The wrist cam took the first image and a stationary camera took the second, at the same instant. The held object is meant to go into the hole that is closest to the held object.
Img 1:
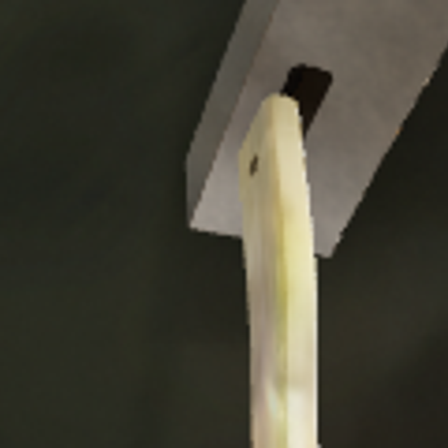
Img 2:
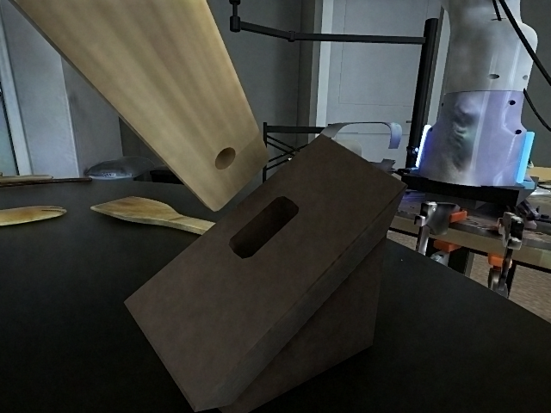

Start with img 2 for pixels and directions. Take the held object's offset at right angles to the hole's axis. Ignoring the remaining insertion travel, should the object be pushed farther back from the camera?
No.

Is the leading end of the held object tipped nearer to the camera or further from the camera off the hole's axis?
Further

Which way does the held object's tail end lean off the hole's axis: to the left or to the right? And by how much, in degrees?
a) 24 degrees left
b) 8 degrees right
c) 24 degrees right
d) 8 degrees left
d

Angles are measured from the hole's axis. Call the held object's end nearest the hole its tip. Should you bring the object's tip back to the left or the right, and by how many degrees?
The left, 8°

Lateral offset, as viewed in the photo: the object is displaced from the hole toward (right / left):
Left

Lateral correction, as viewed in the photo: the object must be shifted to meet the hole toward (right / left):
Right
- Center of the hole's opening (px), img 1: (297, 106)
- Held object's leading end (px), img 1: (267, 124)
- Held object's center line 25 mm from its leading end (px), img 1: (270, 189)
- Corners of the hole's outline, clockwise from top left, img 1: (294, 61), (336, 72), (299, 150), (259, 140)
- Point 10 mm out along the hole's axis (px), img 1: (300, 125)
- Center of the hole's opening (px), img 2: (264, 225)
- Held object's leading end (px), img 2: (239, 182)
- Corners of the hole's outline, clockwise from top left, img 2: (225, 243), (281, 192), (302, 208), (244, 263)
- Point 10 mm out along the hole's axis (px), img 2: (259, 211)
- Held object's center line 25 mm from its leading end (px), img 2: (204, 131)
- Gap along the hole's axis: 16.4 mm
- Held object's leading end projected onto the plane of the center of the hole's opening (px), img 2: (250, 209)
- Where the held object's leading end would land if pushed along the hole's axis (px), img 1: (262, 94)

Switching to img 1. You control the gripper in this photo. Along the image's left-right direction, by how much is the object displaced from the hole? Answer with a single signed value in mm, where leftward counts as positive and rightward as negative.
+7.4 mm

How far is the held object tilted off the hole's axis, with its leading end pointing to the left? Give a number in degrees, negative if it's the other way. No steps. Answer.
-3
